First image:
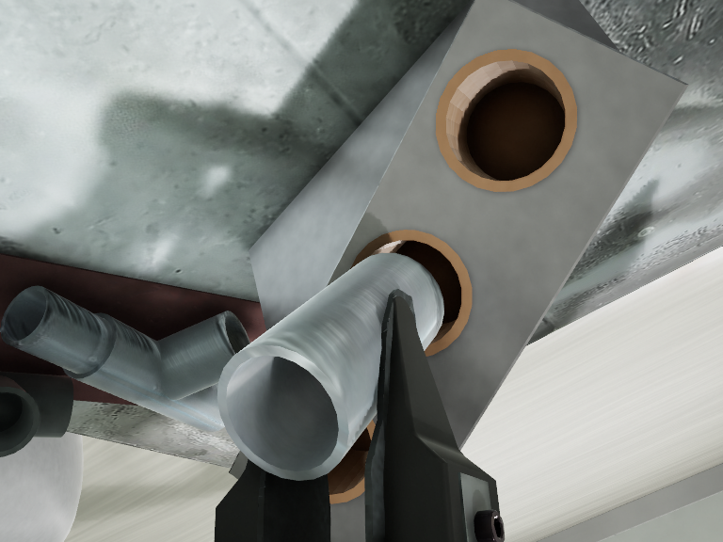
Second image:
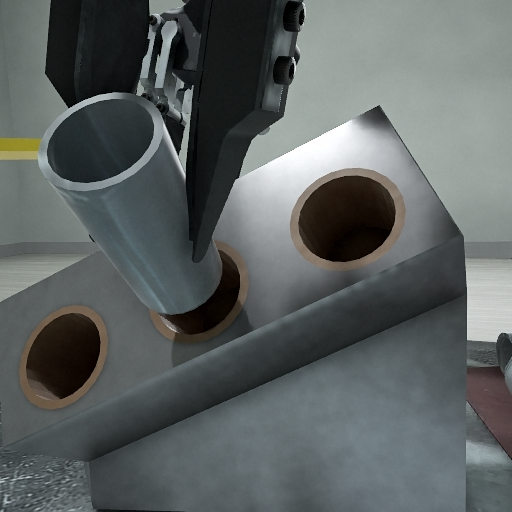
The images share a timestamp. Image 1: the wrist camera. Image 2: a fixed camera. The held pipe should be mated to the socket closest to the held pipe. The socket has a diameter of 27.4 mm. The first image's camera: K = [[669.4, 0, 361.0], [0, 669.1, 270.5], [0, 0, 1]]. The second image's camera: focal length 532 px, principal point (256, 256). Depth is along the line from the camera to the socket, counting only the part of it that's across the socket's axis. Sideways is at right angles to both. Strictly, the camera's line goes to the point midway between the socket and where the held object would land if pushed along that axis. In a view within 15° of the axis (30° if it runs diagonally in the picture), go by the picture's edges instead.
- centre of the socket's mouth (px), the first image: (407, 294)
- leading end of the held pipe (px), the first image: (393, 303)
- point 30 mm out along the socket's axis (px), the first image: (372, 315)
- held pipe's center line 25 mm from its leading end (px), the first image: (349, 346)
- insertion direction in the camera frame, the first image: [0.30, -0.11, 0.95]
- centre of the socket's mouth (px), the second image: (197, 289)
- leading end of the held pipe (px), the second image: (178, 273)
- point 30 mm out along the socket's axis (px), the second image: (142, 245)
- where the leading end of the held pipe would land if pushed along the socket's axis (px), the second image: (198, 289)
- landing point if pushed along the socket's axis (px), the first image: (405, 295)

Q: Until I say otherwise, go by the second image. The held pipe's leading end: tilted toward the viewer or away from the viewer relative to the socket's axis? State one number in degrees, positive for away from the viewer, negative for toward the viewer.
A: 6

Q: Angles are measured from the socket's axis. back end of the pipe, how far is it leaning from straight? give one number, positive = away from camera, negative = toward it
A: -6°

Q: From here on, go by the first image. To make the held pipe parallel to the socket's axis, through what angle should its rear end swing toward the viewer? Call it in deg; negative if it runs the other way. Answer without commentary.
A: 11

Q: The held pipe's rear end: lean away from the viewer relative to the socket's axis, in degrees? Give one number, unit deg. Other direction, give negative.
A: 11
